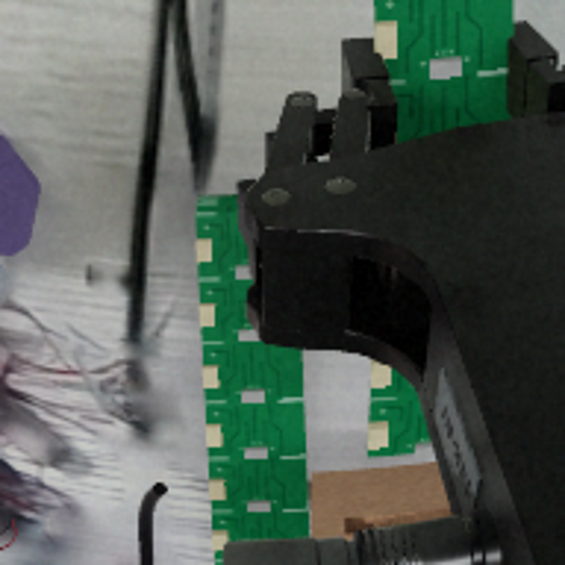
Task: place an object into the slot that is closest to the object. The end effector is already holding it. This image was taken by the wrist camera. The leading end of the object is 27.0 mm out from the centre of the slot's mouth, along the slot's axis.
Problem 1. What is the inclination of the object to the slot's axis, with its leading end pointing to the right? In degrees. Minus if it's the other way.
-2
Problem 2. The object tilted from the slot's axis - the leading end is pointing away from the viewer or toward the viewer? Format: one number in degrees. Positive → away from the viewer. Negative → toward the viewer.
0
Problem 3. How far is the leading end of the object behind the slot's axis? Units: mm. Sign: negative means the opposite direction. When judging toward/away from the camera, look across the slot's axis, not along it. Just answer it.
1.4
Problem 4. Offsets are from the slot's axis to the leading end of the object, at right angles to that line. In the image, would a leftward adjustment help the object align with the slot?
Yes
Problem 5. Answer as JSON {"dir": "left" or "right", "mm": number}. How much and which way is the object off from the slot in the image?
{"dir": "right", "mm": 3.9}
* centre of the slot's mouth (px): (409, 520)
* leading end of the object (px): (427, 453)
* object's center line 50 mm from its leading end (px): (437, 311)
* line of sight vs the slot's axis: 43 degrees
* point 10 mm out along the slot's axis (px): (410, 498)
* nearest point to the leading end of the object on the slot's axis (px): (412, 457)
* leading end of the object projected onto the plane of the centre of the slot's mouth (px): (424, 516)
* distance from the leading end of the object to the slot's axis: 4.1 mm
